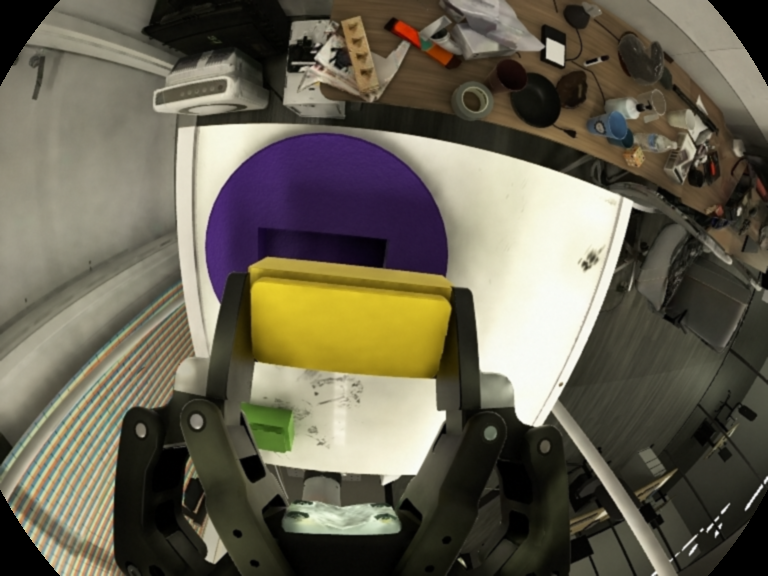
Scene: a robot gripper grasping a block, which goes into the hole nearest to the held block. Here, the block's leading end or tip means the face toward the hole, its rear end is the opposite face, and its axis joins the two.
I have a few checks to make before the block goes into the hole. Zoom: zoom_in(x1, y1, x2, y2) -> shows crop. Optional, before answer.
zoom_in(190, 140, 520, 470)
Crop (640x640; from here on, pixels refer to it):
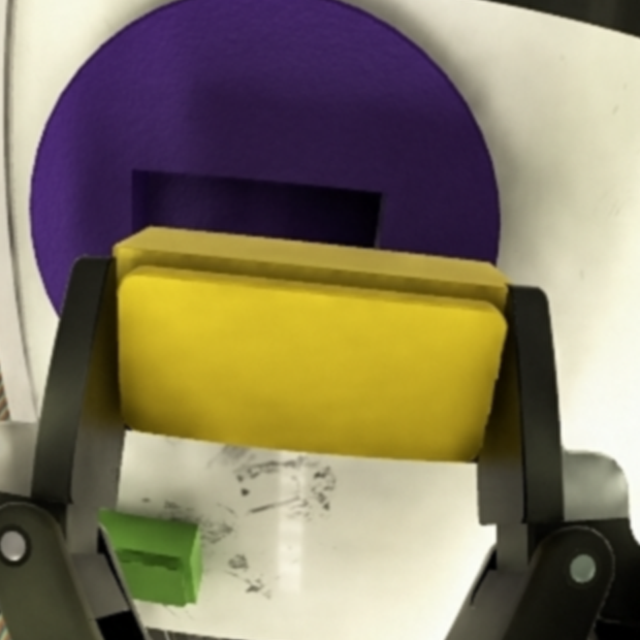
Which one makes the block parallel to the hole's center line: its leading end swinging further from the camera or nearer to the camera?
Nearer
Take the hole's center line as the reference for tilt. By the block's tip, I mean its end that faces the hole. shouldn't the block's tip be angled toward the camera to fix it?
yes
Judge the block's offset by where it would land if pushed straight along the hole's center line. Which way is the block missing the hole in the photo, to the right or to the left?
It's missing it to the right.
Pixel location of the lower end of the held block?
(311,326)
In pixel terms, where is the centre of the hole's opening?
(251,243)
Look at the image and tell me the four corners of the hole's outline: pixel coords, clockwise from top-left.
(131,169), (387,193), (369,315), (133,291)
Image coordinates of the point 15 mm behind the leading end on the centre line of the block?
(307,355)
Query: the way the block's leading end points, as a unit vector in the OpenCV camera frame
[-0.07, -0.26, 0.96]
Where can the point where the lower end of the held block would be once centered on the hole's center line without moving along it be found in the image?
(217,325)
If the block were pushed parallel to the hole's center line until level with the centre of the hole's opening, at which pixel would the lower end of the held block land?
(319,244)
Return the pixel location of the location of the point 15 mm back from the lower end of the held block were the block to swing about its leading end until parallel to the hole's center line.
(306,368)
